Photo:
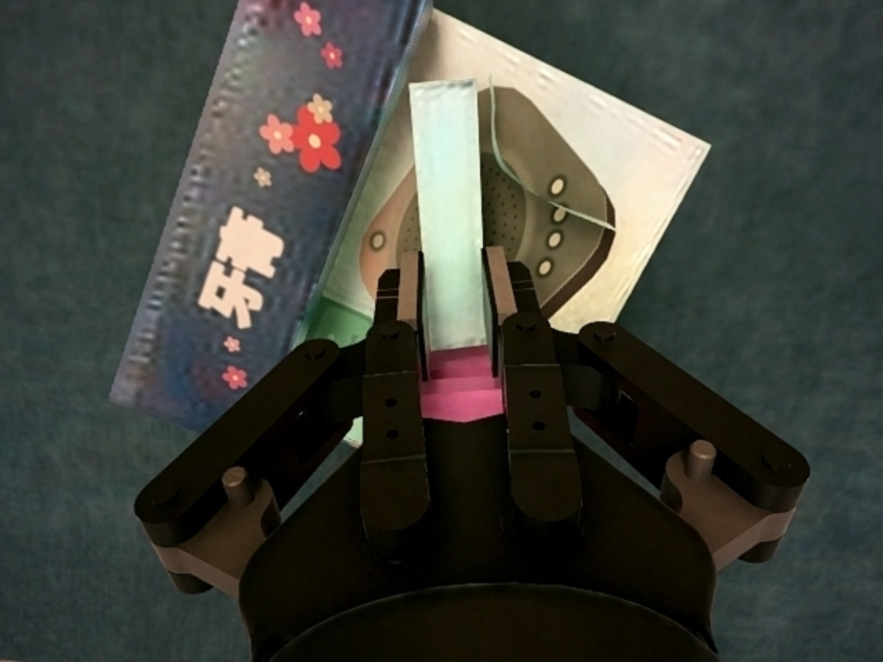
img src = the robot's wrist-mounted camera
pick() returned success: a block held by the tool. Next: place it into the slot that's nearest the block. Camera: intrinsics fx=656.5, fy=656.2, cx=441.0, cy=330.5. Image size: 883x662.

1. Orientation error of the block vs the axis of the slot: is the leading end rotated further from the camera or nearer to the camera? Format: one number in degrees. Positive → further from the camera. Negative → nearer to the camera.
6
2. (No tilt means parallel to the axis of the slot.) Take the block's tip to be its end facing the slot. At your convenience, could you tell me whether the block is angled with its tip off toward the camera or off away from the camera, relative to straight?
Away
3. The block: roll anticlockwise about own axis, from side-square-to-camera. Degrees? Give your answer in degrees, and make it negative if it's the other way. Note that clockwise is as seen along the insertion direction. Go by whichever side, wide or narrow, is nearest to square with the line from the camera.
2
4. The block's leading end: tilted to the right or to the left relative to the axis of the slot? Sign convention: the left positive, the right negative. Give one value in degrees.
0
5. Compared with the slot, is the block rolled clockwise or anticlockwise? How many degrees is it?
1° anticlockwise
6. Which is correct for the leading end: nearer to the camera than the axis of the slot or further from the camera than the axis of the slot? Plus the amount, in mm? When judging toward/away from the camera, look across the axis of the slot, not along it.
7 mm further
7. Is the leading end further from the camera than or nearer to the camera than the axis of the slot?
Further
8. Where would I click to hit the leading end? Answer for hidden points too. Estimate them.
(457, 345)
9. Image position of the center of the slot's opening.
(461, 372)
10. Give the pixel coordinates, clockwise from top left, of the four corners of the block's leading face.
(430, 342), (484, 338), (486, 347), (430, 351)
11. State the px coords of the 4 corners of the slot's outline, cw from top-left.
(430, 370), (491, 366), (494, 375), (430, 379)
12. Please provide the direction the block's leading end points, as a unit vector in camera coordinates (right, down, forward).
[0.07, 0.93, 0.37]
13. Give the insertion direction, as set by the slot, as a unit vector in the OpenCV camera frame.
[0.06, 0.96, 0.27]
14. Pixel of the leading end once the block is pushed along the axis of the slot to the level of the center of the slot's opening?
(459, 365)
